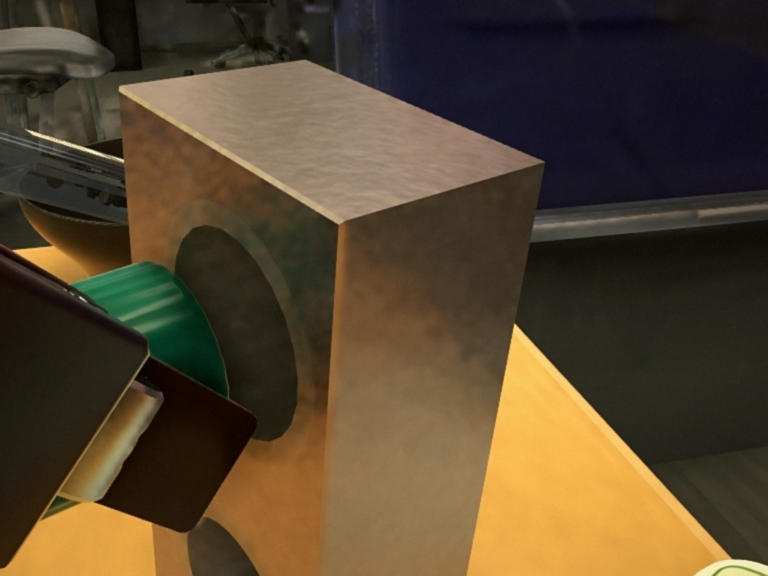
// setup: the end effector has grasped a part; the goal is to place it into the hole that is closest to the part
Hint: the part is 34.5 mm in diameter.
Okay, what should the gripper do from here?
Shift the part 14.5 mm closer to the camera. Then guide it straight in.
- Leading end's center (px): [179, 352]
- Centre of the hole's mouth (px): [230, 335]
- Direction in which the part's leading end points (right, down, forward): [0.74, -0.29, 0.61]
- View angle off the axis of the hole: 64°
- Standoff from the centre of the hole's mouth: 3.3 mm
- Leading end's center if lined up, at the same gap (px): [213, 341]
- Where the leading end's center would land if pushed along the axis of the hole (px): [196, 346]
